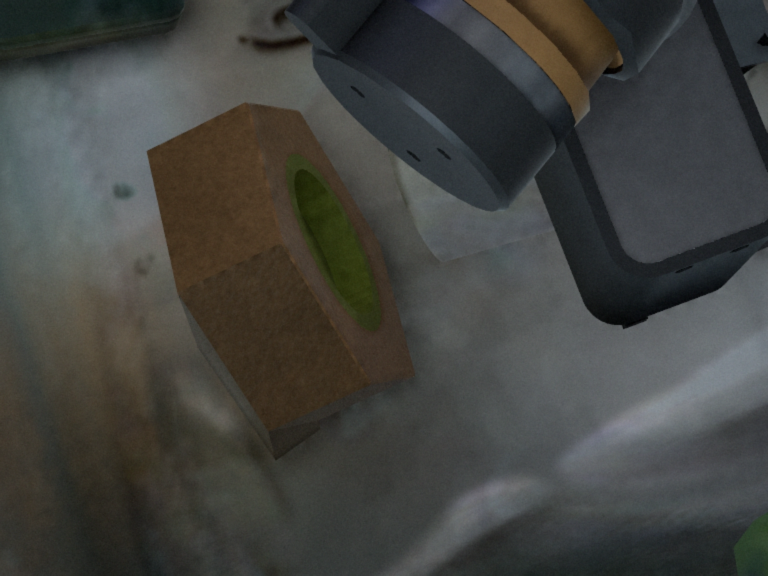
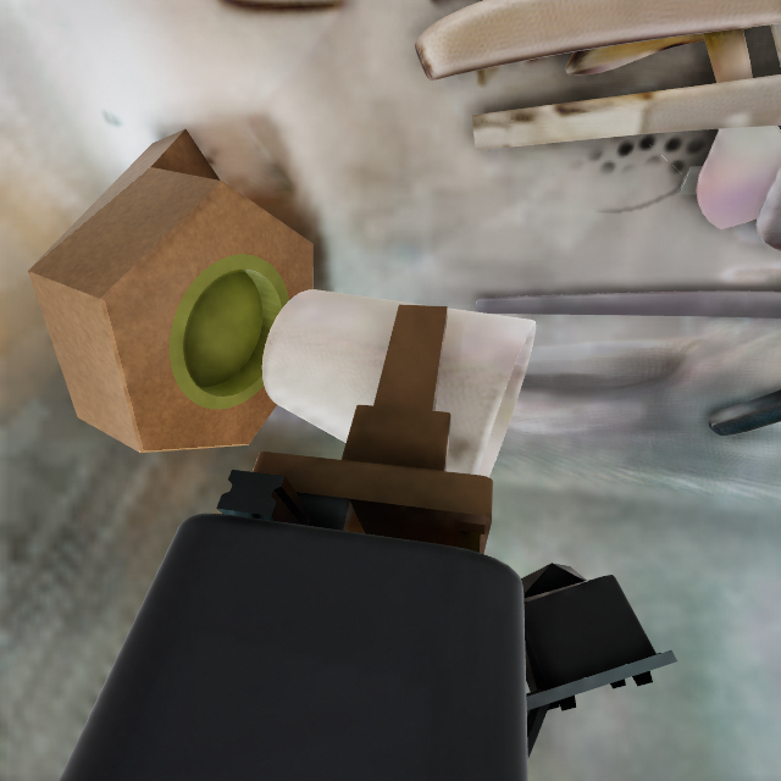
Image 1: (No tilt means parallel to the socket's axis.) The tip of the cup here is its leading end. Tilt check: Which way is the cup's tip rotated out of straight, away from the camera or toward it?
The tip is rotated 2° toward the camera.

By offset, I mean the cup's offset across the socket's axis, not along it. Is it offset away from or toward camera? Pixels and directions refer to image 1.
Away

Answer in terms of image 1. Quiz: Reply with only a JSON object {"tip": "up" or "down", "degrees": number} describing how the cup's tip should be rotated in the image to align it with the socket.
{"tip": "down", "degrees": 2}

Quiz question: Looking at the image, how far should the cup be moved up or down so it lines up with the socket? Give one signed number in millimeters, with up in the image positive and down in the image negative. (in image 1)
-1 mm

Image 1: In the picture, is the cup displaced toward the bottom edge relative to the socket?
No

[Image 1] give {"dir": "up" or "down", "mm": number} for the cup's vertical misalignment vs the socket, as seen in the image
{"dir": "up", "mm": 1}
